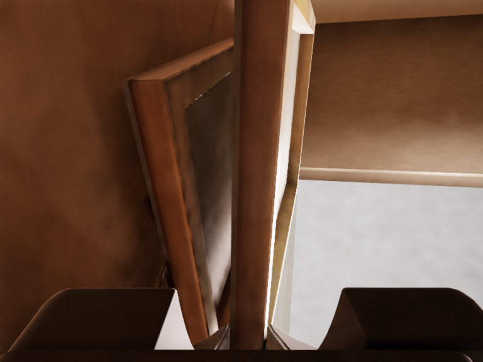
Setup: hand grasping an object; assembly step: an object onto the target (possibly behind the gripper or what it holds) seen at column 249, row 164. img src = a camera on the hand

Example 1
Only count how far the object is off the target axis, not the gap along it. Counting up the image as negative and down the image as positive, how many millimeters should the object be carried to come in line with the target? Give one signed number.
+7 mm
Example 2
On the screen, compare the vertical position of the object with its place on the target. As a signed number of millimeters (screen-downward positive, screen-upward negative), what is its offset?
-7 mm
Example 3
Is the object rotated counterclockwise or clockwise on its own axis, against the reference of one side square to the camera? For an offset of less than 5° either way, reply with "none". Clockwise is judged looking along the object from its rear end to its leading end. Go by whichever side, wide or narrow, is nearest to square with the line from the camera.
Counterclockwise
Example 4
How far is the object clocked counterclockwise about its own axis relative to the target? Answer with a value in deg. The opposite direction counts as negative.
-6
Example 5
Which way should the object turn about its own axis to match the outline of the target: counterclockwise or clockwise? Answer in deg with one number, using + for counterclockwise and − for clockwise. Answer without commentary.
+6
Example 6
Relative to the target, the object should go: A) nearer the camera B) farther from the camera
B
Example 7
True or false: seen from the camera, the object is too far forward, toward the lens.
True
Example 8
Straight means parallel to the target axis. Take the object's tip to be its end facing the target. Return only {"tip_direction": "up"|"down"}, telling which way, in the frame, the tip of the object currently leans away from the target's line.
{"tip_direction": "up"}
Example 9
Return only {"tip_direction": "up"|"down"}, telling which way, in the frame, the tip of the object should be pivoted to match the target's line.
{"tip_direction": "down"}
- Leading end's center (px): (275, 155)
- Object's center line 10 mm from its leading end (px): (290, 156)
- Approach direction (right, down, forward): [-0.98, -0.05, 0.21]
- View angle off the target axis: 79°
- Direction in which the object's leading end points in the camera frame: [-0.97, -0.12, 0.21]
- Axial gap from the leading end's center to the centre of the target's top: 19 mm
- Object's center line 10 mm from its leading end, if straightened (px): (290, 155)
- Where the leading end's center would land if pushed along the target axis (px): (246, 154)
